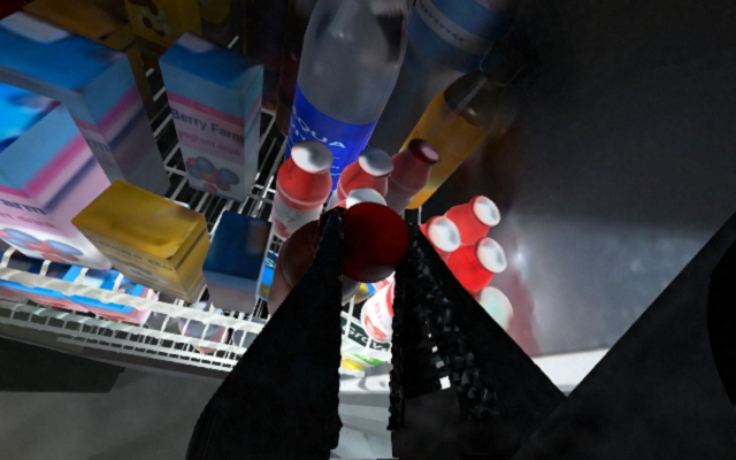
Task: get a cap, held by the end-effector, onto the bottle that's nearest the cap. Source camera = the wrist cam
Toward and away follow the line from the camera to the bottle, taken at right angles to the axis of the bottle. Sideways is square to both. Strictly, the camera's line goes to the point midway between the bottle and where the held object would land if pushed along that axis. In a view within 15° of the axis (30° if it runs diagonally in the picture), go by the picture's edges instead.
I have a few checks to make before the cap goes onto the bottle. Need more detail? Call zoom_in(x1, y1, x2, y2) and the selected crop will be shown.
zoom_in(270, 170, 460, 360)
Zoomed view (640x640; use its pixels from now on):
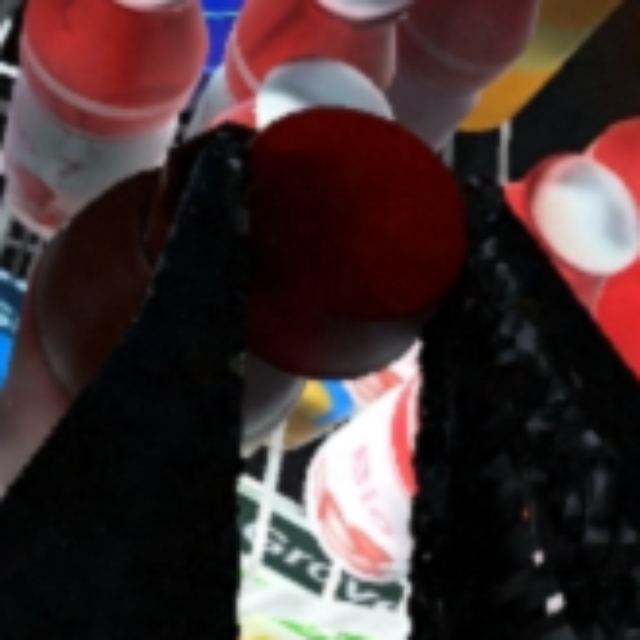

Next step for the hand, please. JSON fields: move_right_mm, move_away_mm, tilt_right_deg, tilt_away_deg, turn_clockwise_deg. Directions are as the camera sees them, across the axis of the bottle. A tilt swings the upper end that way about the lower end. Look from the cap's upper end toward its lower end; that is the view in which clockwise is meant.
{"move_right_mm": -12.9, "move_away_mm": 5.6, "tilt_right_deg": 5, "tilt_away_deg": 1, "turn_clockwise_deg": 0}
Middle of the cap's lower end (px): (320, 266)
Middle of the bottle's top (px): (249, 196)
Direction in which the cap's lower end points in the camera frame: [-0.28, 0.51, 0.81]
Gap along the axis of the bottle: 4.5 mm
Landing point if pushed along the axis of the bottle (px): (308, 281)
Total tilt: 5°
